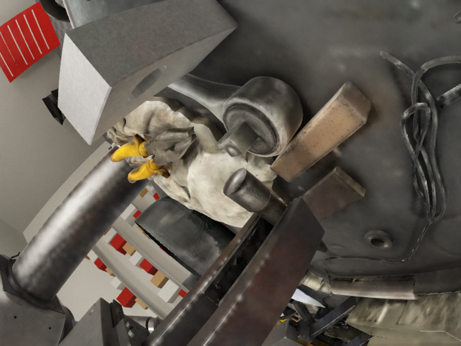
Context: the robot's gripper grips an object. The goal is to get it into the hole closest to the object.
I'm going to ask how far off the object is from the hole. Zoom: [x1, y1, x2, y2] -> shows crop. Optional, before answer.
[70, 30, 350, 310]
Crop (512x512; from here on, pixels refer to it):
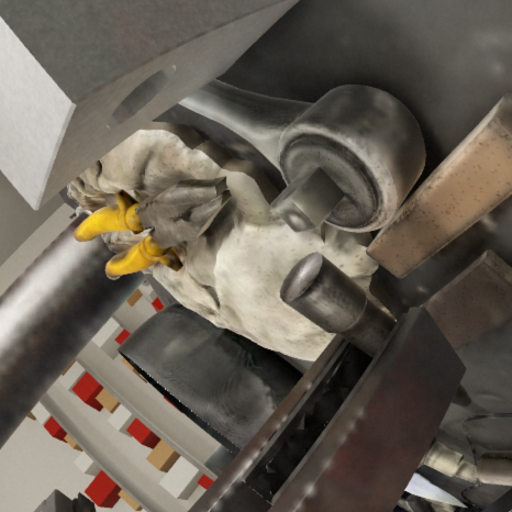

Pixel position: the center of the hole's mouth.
(141, 97)

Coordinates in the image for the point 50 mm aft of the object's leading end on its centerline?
(435, 378)

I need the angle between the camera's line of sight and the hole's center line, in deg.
78°

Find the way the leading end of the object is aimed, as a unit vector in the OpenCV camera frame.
[-0.74, -0.57, -0.35]

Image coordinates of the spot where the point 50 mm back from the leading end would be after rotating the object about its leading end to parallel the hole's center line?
(416, 405)

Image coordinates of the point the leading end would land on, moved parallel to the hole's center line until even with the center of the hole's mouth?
(138, 94)

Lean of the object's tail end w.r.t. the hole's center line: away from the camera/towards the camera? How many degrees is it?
Away, 3°

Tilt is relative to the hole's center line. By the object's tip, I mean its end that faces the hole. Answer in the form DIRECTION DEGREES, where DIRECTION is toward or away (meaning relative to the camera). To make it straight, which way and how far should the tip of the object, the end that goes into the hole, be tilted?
away 3

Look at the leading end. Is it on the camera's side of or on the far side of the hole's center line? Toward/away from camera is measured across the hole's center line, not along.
Camera's side

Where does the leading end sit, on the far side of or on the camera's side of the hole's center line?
Camera's side

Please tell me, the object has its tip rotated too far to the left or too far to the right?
Too far to the left.

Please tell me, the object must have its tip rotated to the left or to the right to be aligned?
To the right.
